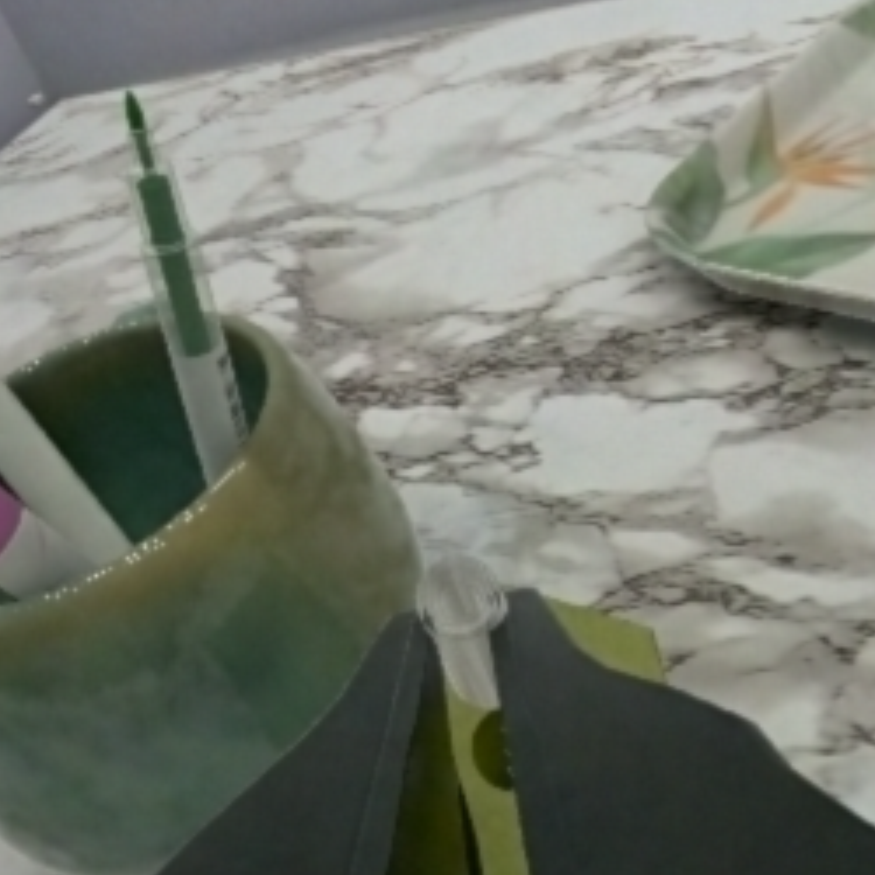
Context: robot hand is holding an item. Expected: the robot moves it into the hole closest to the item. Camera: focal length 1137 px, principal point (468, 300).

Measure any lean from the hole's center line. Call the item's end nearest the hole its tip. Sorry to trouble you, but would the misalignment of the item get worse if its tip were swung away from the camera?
Yes
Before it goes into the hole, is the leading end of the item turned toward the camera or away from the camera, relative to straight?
away
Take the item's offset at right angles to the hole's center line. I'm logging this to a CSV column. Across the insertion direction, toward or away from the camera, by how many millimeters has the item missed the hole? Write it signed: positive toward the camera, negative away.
1.7
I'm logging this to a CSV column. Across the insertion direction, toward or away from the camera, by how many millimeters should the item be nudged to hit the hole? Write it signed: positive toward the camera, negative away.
-1.7
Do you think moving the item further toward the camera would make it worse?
Yes
